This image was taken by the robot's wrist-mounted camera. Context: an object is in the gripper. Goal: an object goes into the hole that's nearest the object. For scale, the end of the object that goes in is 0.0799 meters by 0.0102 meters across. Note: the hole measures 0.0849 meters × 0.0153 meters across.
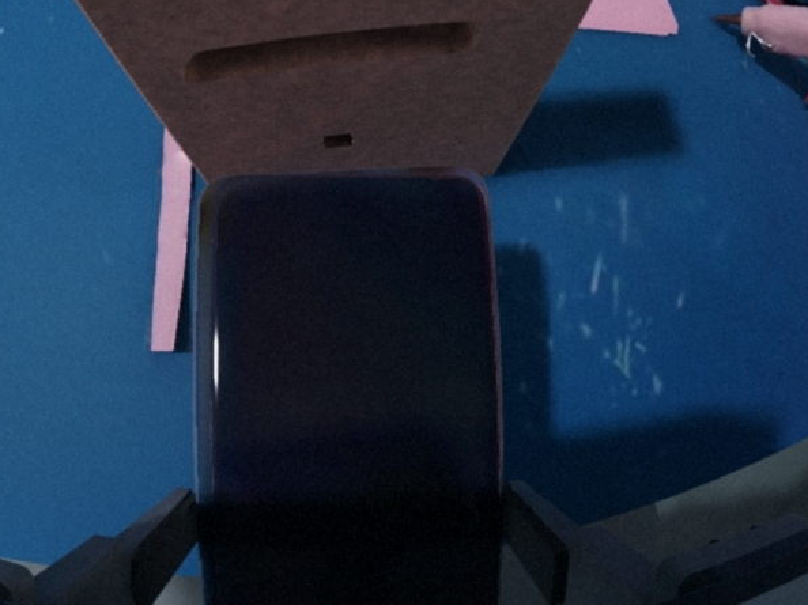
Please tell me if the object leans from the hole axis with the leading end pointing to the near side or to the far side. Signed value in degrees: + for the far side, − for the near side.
-0.8

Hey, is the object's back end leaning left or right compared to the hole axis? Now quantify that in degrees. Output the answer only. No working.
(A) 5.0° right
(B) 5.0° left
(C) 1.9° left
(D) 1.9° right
B

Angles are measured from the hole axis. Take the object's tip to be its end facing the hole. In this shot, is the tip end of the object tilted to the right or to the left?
It's tilted to the right.

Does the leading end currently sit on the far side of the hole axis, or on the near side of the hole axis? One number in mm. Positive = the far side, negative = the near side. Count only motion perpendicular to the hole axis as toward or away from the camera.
13.0

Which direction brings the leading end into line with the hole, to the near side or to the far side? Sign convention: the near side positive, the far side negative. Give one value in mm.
13.0
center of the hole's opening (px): (329, 49)
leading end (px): (342, 170)
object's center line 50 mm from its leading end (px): (346, 357)
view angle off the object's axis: 68.8°
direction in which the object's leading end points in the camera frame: [-0.02, -0.96, 0.29]
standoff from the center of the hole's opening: 30.7 mm
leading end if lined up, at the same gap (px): (341, 150)
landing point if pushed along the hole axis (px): (330, 74)
